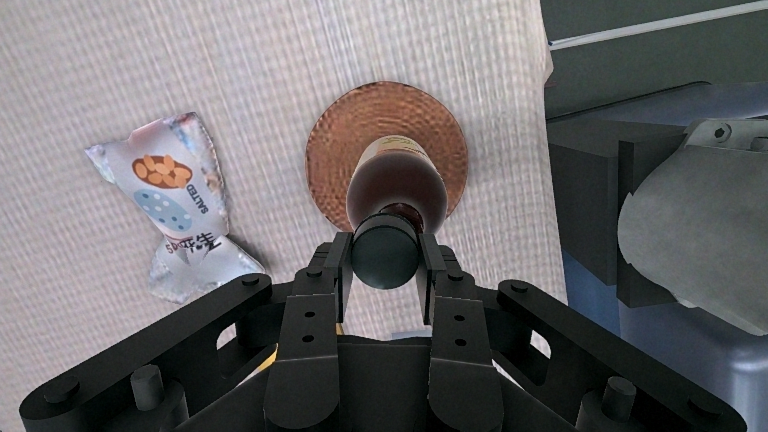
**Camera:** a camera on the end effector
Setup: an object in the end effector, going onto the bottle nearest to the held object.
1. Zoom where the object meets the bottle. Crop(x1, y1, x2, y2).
crop(290, 140, 450, 300)
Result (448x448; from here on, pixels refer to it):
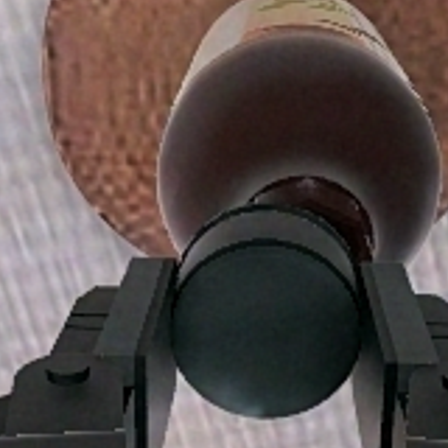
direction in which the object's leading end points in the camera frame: [0.02, -0.31, 0.95]
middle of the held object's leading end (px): (267, 289)
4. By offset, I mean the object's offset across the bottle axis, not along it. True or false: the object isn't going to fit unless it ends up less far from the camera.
True
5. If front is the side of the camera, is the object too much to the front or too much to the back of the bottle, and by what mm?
Too much to the back, 1.8 mm.
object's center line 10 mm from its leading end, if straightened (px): (266, 313)
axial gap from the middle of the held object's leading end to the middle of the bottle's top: 4.9 mm
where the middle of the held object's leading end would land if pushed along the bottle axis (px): (267, 278)
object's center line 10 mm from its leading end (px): (266, 314)
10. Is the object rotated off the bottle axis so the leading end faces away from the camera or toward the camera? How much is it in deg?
toward, 1 degree
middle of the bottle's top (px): (305, 267)
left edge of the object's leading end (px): (175, 291)
